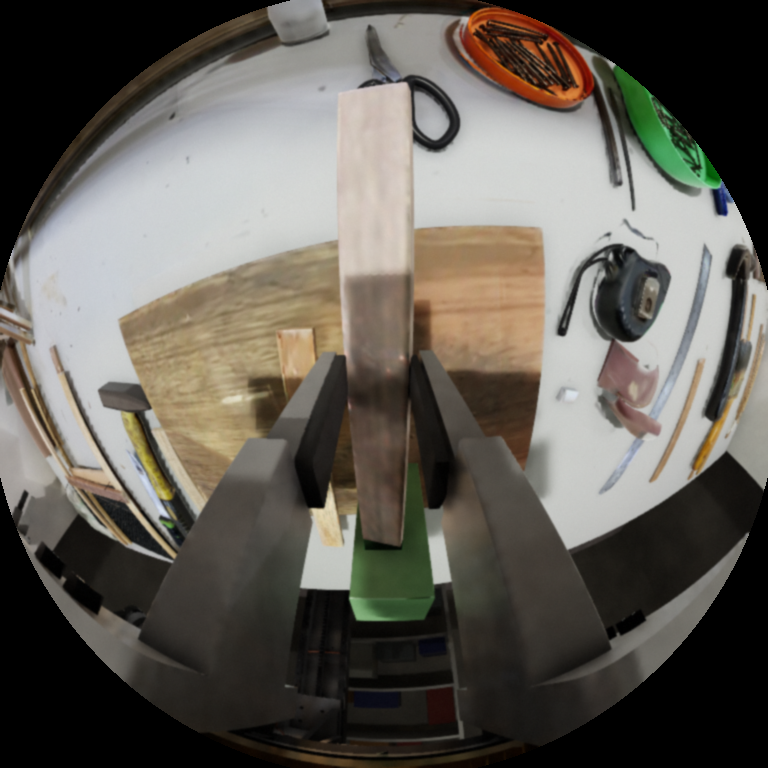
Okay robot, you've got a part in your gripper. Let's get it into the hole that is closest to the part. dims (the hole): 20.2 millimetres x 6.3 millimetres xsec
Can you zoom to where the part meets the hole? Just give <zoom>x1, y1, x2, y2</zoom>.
<zoom>300, 430, 440, 570</zoom>
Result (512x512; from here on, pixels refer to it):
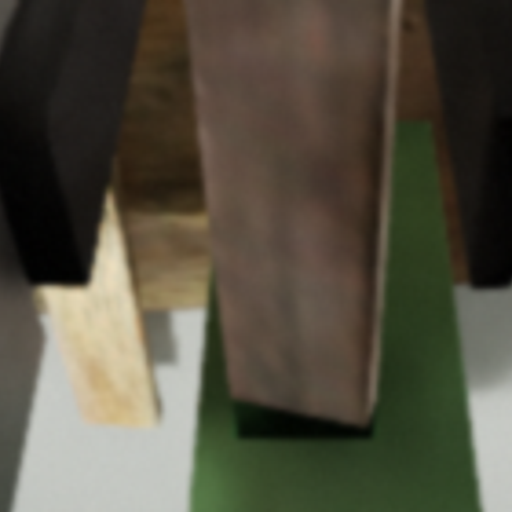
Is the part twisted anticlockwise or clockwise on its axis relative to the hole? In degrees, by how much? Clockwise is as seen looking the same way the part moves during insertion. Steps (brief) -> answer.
Across its leading end, its midline runs from (235, 383) to (372, 412)
Matched to the hole, that would run from (232, 397) to (373, 397)
So it's rolled about 15° clockwise
Final answer: clockwise, 15 degrees
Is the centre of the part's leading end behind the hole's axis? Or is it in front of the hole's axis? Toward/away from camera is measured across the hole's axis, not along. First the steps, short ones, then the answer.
Leading end at (303, 398), hole at (305, 420)
Gap along the axis ≈ 3.5 mm
Pushed straight in, it lands at (303, 410)
Its miss has a component of 9.8 px away from the viewer
Scale that way ≈ 5.86 px/mm
Offset = 9.8 / 5.86 = 1.7 mm
Final answer: behind
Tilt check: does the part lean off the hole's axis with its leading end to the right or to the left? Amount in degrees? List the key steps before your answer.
Leading end at (303, 398)
50 mm back along its center line: (295, 151)
If it were straight, that would be at (302, 148)
The difference has a component of 6.3 px to the left
At about 9.69 px/mm, that's 6.3 / 9.69 = 0.7 mm
Its rear end leans asin(0.7 / 50) = 1° that way, so its leading end points to the right
Final answer: right, 1 degree
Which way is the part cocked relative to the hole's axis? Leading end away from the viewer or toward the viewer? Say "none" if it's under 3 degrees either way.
none
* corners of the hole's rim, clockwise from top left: (233, 401), (377, 401), (379, 438), (231, 438)
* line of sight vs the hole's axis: 30 degrees
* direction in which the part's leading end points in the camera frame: [0.01, 0.90, 0.45]
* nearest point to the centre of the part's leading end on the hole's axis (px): (305, 408)
